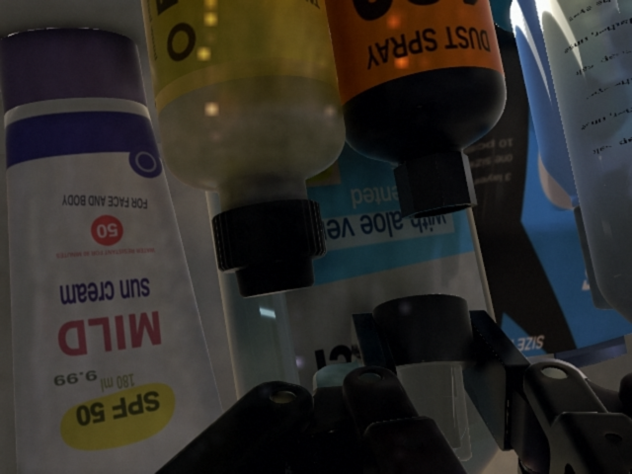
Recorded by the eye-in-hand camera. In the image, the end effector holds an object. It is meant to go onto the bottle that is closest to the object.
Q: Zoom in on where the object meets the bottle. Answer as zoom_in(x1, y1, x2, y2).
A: zoom_in(230, 70, 580, 420)
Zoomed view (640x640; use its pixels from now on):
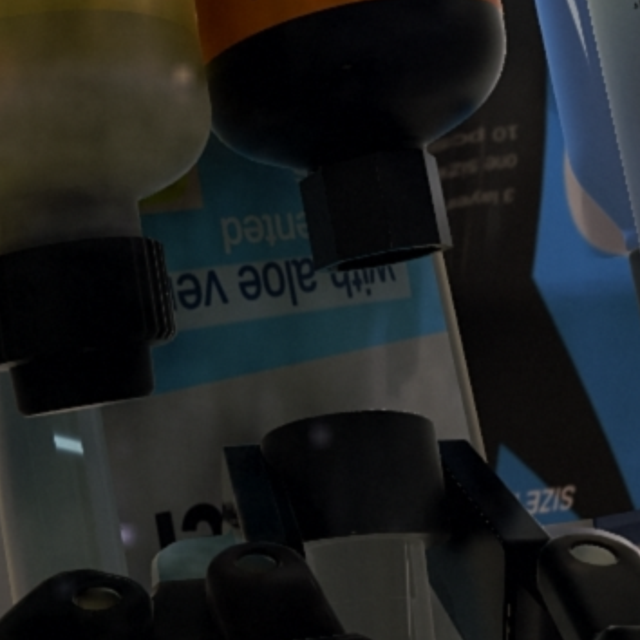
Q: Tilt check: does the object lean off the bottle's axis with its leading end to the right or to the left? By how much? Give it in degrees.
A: right, 3°
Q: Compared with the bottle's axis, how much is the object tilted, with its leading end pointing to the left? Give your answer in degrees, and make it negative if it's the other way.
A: -3
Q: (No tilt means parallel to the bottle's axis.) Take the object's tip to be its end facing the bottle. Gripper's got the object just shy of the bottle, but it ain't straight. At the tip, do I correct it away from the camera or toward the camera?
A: Toward
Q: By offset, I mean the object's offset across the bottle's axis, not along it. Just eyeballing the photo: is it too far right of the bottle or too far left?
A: It's too far left.
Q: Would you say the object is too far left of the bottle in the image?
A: Yes
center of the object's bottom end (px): (346, 432)
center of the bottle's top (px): (383, 259)
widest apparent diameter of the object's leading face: 175 px
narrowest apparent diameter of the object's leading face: 41 px
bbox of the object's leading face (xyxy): [260, 408, 434, 452]
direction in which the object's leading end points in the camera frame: [-0.06, -0.93, 0.36]
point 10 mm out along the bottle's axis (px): (396, 324)
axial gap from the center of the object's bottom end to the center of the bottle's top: 24.7 mm
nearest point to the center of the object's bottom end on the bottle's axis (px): (414, 421)
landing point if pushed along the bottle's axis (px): (316, 271)
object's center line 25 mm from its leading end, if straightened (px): (377, 600)
